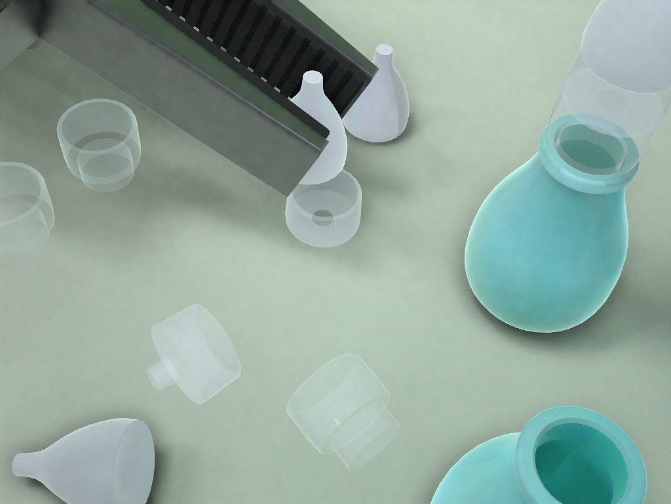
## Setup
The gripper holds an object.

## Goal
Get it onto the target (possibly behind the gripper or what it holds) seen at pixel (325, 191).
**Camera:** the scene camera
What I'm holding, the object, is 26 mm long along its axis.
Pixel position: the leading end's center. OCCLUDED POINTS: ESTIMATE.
(307, 156)

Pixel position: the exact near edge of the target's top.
(323, 220)

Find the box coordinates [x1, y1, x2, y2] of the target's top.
[287, 163, 362, 220]

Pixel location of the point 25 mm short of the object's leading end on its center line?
(312, 80)

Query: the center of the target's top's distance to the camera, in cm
21.2 cm

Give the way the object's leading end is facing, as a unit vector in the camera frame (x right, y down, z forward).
[-0.08, 0.60, 0.79]

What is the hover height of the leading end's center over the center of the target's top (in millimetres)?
7 mm

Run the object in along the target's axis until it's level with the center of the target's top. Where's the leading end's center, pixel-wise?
(306, 174)

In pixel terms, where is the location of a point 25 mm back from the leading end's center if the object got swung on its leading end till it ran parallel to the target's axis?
(311, 81)

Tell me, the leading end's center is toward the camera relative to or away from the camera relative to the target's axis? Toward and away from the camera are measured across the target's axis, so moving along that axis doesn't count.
Away

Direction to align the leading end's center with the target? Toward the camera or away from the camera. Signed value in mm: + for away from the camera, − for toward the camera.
-5

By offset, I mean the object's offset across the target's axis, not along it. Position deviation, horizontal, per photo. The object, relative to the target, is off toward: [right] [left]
Left
